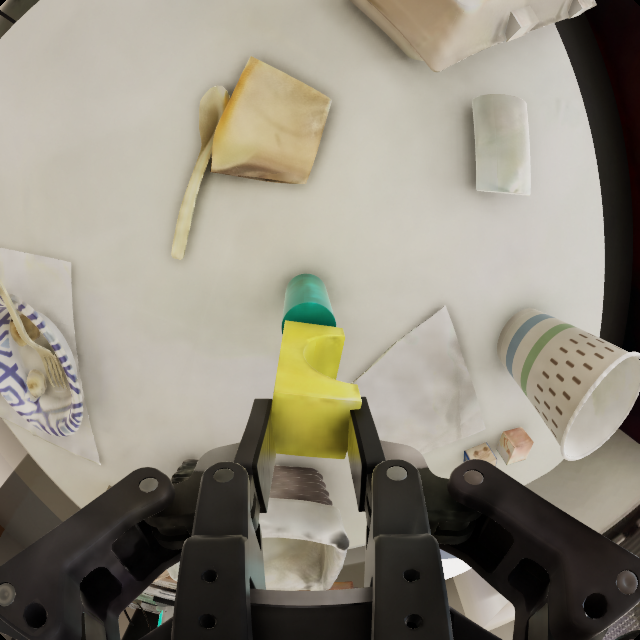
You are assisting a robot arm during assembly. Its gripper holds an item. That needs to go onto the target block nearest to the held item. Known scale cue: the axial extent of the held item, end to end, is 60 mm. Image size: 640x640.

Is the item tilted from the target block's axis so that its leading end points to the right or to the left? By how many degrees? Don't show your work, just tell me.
Right, 1°

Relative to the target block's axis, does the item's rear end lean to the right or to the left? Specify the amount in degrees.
Left, 1°

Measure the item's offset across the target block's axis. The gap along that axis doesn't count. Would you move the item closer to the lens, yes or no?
Yes

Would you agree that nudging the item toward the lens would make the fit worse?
No

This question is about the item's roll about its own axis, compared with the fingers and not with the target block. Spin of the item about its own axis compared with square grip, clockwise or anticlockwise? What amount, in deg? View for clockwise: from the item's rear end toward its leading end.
Clockwise, 10°
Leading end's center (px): [310, 349]
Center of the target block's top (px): [309, 328]
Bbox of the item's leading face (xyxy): [279, 319, 343, 376]
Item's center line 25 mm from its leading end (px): [310, 375]
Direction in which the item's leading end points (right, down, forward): [-0.04, -0.38, 0.92]
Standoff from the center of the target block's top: 3.0 mm
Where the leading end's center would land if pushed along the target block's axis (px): [309, 347]
